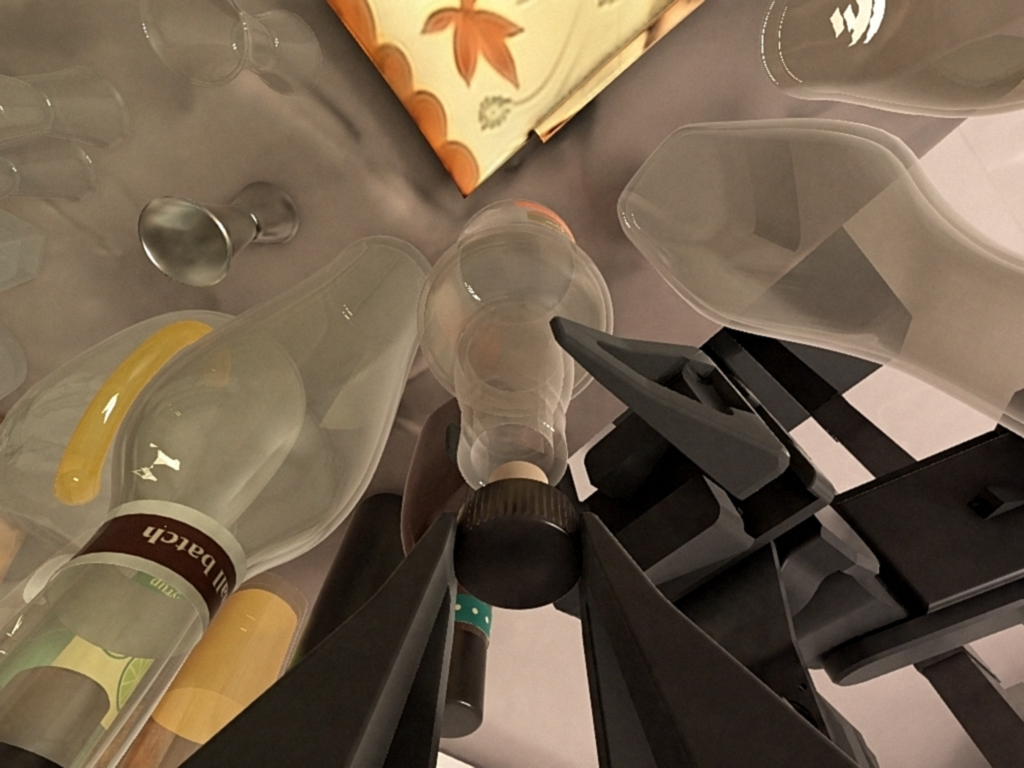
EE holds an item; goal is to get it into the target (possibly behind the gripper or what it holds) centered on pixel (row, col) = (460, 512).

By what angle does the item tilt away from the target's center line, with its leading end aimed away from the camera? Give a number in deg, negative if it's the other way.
1
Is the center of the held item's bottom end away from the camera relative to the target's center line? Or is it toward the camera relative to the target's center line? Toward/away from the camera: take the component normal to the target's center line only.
Away
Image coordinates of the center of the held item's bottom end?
(518, 482)
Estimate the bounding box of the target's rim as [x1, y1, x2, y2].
[470, 425, 554, 493]
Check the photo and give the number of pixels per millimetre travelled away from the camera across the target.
3.0
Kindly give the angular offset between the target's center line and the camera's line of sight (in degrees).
37°
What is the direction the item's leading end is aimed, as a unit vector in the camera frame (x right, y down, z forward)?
[0.01, -0.46, 0.89]
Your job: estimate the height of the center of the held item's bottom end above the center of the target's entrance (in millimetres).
6.9 mm
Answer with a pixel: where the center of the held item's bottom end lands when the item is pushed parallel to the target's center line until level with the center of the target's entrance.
(518, 466)
